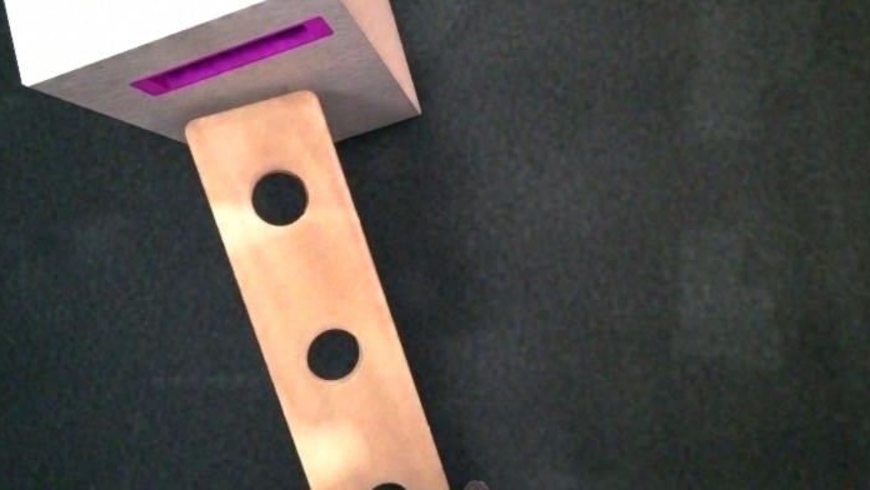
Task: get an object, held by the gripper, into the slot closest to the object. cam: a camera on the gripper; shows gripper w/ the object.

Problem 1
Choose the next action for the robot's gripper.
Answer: Swing the object's back end 5 degrees left and 9 degrees closer to the camera, pivoting on its leading end. Turn it 22 degrees counterclockwise, as seen from its back end. Shift the object 20.1 mm closer to the camera. Then push it straight in.
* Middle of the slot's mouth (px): (232, 58)
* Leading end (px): (248, 106)
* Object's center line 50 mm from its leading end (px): (323, 323)
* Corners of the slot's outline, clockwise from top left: (147, 79), (303, 24), (316, 38), (169, 90)
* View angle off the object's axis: 79 degrees
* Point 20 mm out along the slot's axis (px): (259, 160)
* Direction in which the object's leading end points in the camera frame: [-0.32, -0.95, -0.06]
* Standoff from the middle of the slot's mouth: 2.3 mm
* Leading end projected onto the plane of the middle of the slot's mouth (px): (246, 96)
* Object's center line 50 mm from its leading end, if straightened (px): (307, 332)
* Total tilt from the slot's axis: 10 degrees
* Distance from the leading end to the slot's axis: 20.2 mm
